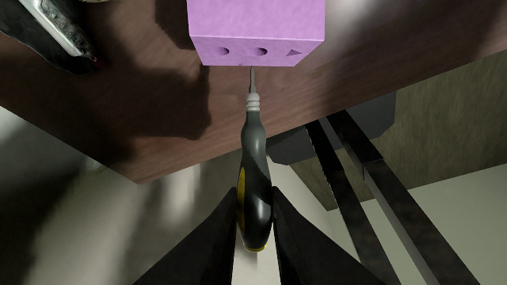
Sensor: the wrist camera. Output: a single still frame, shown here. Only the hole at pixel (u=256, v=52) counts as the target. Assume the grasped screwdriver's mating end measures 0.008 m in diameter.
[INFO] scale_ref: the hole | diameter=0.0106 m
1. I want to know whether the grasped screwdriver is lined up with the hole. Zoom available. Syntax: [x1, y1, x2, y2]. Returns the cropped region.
[210, 30, 310, 130]
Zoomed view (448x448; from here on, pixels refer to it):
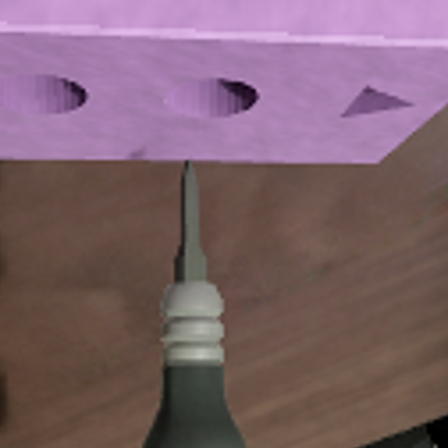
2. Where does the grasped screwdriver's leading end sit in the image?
(188, 159)
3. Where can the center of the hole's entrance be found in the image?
(211, 99)
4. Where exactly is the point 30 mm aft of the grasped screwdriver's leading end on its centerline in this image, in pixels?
(193, 406)
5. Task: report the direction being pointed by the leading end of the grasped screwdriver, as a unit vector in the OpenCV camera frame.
[-0.02, -0.99, -0.13]
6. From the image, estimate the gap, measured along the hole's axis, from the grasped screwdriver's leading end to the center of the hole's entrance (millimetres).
4.1 mm
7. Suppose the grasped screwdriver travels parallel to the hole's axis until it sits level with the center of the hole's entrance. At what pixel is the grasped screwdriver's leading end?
(187, 124)
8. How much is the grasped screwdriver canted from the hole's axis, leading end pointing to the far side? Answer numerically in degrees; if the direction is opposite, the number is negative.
0
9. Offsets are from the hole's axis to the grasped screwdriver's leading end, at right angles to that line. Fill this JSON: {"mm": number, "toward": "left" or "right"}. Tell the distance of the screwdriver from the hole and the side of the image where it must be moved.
{"mm": 2.9, "toward": "right"}
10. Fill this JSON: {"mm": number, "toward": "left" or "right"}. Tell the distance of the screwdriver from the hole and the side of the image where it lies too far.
{"mm": 2.9, "toward": "left"}
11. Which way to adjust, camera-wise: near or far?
Near.
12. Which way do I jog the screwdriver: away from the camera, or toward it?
toward
